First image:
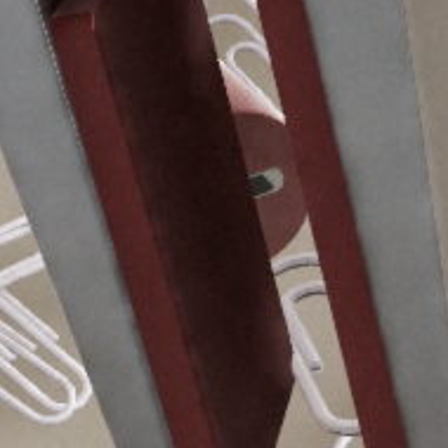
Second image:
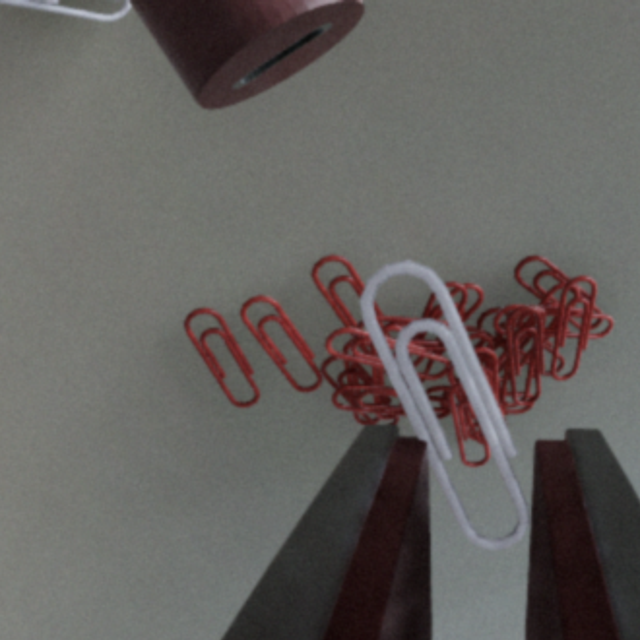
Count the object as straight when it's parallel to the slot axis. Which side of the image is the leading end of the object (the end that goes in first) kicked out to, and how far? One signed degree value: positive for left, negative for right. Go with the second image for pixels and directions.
-7°

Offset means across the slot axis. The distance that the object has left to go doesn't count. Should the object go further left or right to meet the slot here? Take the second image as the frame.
right

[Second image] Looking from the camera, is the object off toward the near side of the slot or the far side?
Near side

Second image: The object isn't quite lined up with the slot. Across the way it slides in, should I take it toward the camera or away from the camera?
away

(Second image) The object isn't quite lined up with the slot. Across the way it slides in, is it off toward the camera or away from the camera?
toward
